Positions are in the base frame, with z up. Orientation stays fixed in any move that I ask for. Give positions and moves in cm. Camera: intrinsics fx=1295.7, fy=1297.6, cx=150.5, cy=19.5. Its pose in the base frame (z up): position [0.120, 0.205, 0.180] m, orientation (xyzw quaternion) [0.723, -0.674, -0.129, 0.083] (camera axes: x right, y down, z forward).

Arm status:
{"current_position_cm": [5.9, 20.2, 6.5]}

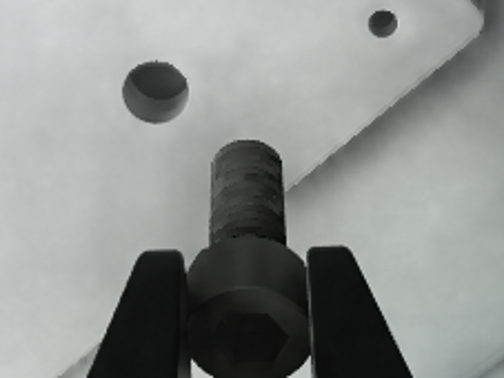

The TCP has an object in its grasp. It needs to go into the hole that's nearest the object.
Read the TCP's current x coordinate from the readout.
5.9
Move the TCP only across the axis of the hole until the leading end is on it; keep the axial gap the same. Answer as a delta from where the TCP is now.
[-0.2, 1.2, 0.0]
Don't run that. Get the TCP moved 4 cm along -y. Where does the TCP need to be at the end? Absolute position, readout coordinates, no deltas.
[5.9, 16.2, 6.5]
